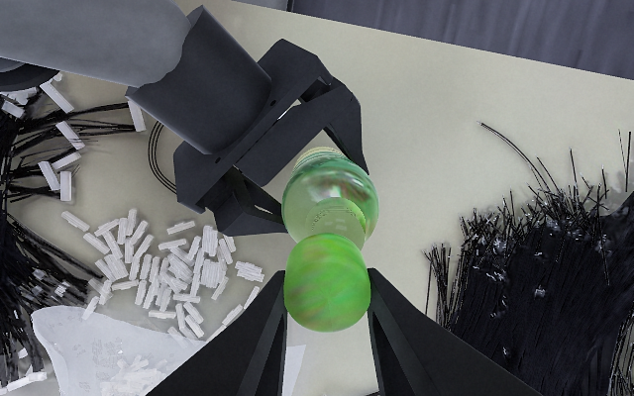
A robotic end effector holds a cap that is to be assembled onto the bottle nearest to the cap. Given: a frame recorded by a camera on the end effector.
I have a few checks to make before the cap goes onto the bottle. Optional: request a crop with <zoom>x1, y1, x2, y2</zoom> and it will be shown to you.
<zoom>250, 150, 410, 310</zoom>
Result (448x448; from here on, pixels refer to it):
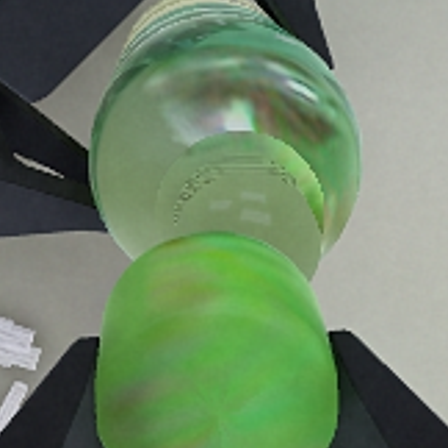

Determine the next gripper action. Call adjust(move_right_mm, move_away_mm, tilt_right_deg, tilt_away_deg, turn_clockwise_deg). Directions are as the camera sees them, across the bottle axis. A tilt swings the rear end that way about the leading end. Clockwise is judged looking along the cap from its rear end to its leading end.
adjust(7.1, -2.5, 1, -6, 0)

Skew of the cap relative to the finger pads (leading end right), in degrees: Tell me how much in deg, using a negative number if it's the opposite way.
-0.1

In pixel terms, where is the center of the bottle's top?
[247, 247]

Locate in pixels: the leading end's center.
[211, 329]

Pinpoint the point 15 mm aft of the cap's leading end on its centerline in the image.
[215, 393]

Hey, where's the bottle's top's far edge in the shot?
[258, 317]

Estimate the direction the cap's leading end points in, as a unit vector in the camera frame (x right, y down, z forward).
[-0.01, -0.31, 0.95]

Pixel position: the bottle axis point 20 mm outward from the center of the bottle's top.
[258, 292]

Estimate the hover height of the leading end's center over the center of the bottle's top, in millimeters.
24.4 mm

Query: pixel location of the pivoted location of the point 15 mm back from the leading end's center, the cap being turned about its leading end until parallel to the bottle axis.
[216, 380]

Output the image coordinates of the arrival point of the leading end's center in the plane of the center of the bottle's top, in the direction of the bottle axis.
[206, 268]

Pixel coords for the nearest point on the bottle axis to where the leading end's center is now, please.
[260, 304]
